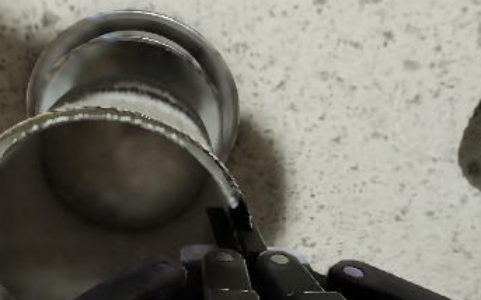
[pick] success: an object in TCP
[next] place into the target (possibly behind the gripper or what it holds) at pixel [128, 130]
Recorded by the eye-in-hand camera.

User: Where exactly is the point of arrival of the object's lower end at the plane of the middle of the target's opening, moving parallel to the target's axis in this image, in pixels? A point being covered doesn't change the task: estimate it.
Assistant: (130,130)
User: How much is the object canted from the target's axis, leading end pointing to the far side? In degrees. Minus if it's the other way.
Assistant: 5
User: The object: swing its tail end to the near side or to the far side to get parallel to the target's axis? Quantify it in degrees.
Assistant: far side, 5°
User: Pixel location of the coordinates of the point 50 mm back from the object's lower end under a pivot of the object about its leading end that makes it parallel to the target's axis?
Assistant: (112,215)
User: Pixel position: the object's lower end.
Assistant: (124,157)
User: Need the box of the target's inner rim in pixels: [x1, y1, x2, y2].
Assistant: [39, 40, 219, 205]
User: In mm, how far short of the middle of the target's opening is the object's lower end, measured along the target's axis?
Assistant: 33 mm
